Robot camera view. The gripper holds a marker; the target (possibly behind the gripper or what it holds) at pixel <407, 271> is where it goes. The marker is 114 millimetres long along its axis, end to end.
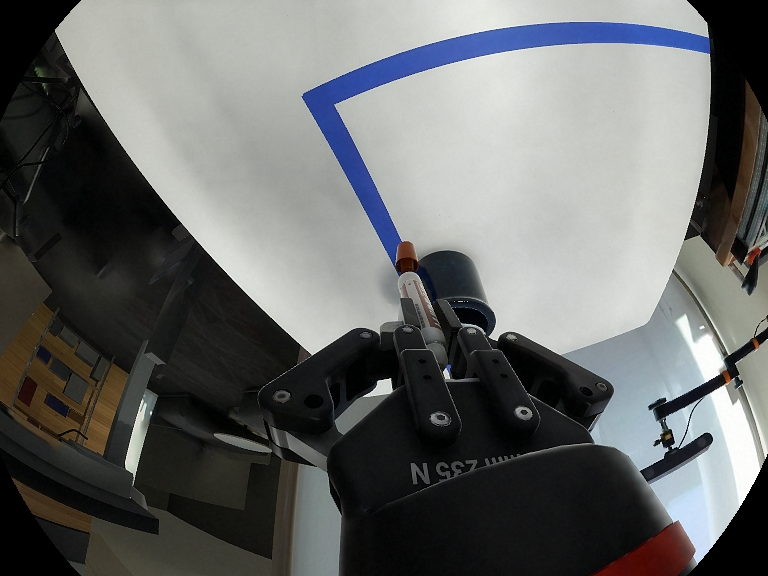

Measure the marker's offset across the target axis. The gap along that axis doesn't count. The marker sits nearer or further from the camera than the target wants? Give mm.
Further, 6.8 mm.
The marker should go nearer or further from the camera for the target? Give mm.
Nearer, 6.8 mm.
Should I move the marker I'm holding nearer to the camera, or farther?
I should move it nearer.
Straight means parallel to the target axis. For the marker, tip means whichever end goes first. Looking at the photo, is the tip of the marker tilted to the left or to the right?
To the left.
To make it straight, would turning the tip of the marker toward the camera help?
Yes
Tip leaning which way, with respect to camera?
Away from the camera.
